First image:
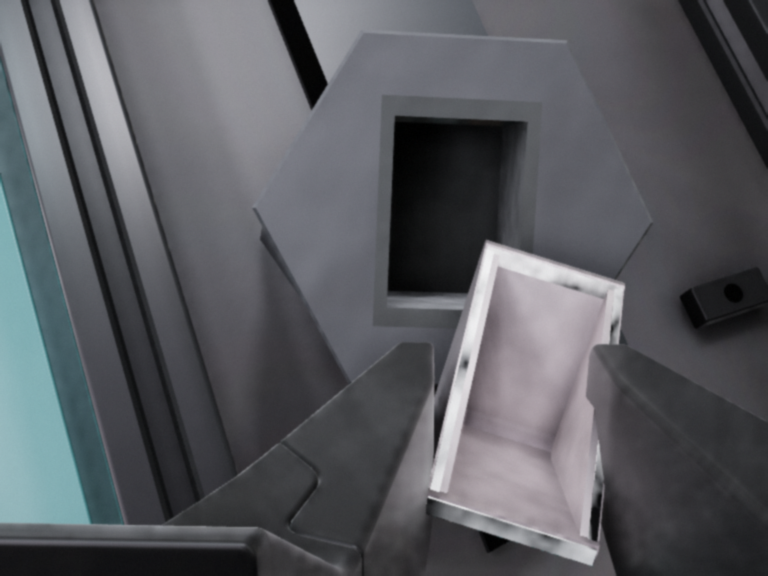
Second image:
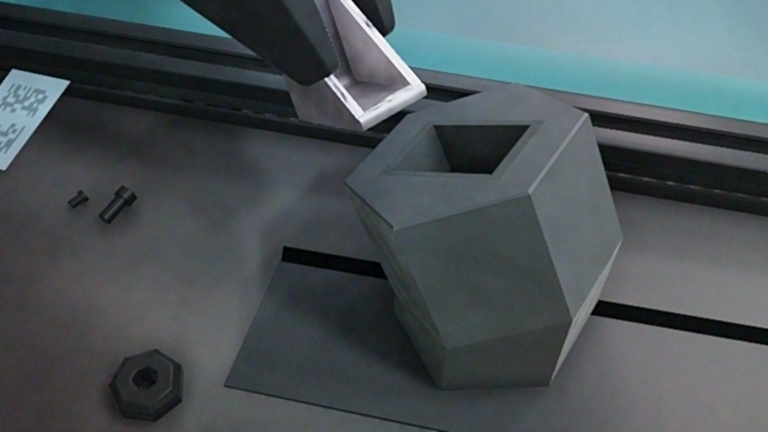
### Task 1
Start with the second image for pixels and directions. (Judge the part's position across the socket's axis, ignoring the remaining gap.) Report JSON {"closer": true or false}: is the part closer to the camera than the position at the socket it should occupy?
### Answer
{"closer": false}
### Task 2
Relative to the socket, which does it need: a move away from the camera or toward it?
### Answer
toward
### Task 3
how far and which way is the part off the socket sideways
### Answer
17.7 mm left
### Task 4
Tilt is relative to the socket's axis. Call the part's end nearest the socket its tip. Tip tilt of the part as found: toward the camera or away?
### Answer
As found, the tip is tilted 6° toward the camera.
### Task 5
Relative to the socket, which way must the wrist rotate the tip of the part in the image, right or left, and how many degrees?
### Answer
Right, 5 degrees
